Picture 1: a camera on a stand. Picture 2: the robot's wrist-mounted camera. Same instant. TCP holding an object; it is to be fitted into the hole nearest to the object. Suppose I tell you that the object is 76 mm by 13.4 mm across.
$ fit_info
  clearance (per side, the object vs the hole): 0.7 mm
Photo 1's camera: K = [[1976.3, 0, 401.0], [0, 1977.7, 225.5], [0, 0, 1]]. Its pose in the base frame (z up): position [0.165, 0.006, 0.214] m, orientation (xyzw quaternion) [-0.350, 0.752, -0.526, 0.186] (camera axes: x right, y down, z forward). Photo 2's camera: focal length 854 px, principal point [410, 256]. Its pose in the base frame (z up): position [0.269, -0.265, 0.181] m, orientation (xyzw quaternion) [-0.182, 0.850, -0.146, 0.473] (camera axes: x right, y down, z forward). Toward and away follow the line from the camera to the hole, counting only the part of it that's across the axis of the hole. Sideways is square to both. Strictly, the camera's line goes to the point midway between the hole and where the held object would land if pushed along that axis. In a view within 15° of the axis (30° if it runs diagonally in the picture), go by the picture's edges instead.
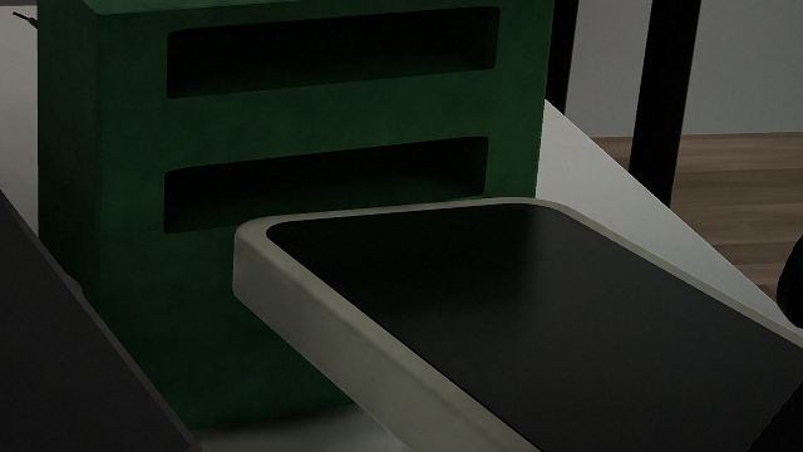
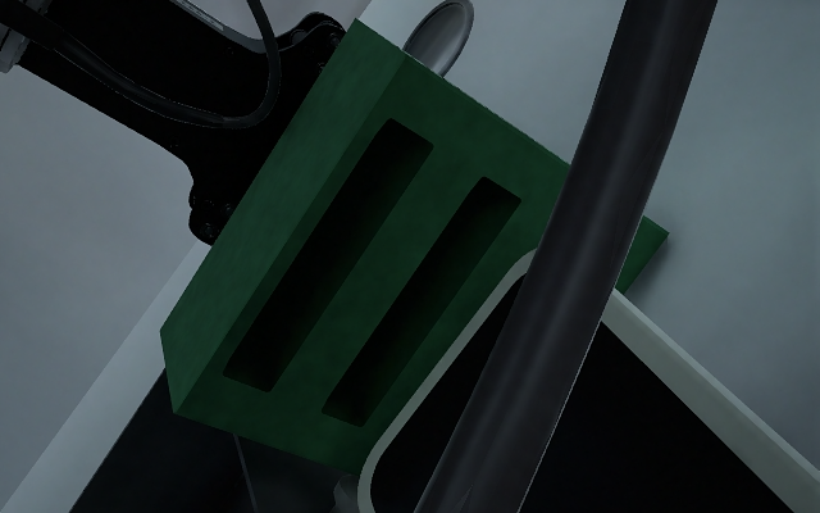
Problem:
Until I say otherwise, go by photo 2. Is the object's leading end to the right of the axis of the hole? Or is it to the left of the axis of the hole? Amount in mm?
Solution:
0 mm
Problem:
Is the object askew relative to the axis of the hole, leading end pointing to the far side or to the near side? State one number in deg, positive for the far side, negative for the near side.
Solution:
5
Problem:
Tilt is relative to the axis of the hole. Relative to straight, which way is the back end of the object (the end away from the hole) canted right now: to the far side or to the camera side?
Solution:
Camera side
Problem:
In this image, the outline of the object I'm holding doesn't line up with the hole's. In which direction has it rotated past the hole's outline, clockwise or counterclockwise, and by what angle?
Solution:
Clockwise, 2°.
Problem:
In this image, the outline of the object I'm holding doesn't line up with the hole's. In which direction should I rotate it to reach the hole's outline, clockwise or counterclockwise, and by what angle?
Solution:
Counterclockwise, 2°.
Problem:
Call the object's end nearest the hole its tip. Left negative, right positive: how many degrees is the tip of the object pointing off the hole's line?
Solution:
2°
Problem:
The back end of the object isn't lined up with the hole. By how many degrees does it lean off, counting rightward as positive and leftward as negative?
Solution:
-2°
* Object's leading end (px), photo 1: [387, 235]
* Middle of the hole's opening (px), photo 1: [331, 182]
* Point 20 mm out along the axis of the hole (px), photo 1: [370, 216]
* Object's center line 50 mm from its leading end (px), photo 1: [504, 315]
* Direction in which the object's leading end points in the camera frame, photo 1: [-0.44, -0.30, 0.85]
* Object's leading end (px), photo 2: [460, 369]
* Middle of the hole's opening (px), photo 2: [418, 307]
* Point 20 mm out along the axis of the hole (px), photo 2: [446, 346]
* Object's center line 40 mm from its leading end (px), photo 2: [525, 473]
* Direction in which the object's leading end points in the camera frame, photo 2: [-0.27, -0.39, 0.88]
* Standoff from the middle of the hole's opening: 29 mm
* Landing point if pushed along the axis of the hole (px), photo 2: [418, 309]
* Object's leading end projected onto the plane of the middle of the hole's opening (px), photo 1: [329, 184]
